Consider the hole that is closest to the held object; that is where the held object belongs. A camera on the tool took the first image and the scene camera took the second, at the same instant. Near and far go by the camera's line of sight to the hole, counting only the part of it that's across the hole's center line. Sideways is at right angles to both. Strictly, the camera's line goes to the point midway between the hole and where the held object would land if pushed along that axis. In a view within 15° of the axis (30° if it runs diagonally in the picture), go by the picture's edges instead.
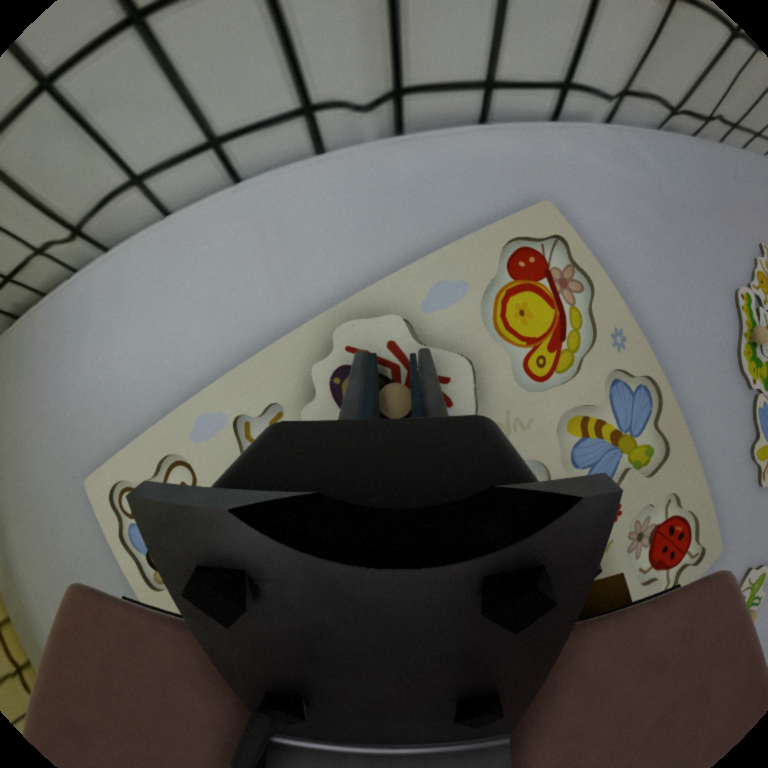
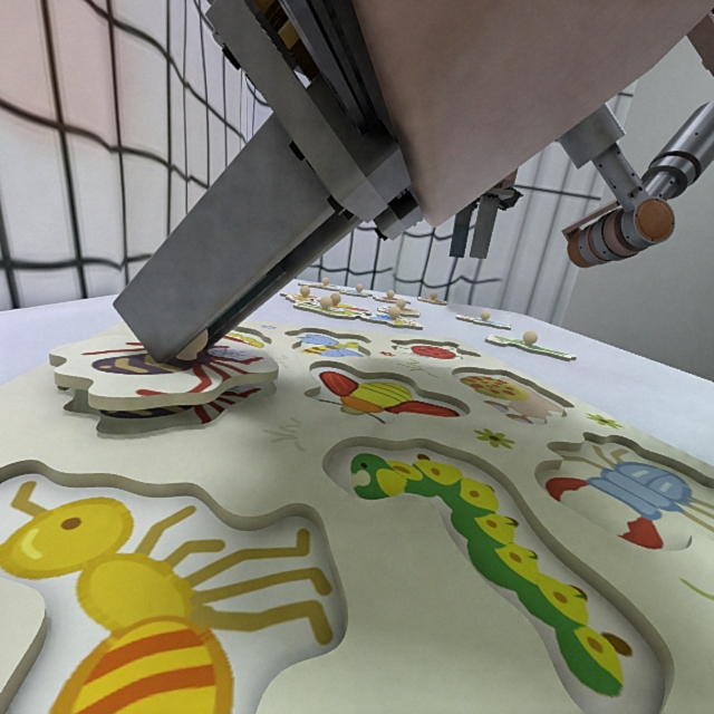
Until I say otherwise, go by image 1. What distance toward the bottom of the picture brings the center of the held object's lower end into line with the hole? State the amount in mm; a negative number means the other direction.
-1.9
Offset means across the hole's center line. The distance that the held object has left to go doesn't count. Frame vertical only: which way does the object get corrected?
Toward the top
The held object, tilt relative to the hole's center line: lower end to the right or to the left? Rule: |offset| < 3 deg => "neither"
neither
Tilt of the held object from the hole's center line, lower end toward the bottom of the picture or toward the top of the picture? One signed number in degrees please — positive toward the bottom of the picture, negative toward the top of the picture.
-1
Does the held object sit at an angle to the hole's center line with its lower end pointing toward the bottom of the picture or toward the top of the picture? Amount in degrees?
Up, 1 deg
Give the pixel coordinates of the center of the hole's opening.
x=397, y=396
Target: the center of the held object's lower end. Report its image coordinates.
x=388, y=399
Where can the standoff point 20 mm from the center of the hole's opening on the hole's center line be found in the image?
x=396, y=391
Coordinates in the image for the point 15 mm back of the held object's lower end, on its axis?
x=387, y=398
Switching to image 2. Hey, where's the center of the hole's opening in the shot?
x=180, y=385
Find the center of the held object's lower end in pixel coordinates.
x=178, y=368
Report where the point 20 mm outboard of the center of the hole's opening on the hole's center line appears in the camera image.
x=180, y=328
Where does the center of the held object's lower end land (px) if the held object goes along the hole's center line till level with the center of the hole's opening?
x=178, y=389
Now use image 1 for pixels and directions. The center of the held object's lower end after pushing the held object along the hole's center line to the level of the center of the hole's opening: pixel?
x=389, y=401
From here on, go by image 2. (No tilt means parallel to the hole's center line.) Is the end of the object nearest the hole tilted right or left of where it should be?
left
